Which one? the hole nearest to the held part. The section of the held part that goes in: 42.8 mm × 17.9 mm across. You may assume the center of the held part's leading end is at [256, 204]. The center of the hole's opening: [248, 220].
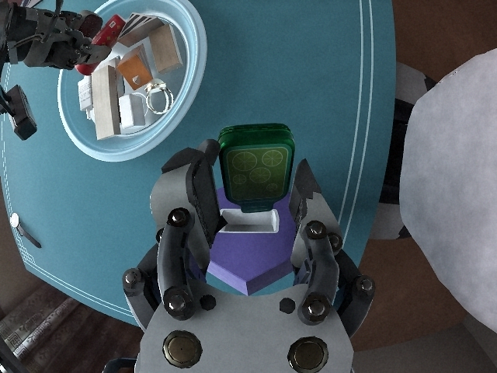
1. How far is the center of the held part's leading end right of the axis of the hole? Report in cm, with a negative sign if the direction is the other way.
0.67
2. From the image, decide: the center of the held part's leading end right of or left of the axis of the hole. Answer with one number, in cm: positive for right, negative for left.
0.67
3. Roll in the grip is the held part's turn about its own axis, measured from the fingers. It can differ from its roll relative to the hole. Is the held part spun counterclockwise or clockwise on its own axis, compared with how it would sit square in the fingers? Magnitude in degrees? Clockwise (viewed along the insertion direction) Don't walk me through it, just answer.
Counterclockwise, 7 degrees
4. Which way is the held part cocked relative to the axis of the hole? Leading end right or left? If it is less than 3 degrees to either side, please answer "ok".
ok
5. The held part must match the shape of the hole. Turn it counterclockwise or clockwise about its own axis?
Clockwise
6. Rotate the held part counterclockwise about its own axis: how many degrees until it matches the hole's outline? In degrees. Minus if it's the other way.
-6
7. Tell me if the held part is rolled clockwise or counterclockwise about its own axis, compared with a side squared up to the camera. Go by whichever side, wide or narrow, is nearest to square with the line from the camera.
Counterclockwise
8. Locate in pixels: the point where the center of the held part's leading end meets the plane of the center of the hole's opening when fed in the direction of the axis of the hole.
[256, 220]
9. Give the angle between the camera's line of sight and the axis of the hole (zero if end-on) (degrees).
33 degrees
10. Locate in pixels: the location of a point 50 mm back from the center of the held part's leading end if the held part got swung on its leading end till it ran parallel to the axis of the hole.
[255, 151]
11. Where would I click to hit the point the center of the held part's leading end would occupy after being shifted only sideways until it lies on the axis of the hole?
[246, 204]
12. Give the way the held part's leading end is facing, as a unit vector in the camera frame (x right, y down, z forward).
[0.03, 0.66, 0.75]
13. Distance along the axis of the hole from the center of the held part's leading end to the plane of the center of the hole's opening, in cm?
2.20 cm
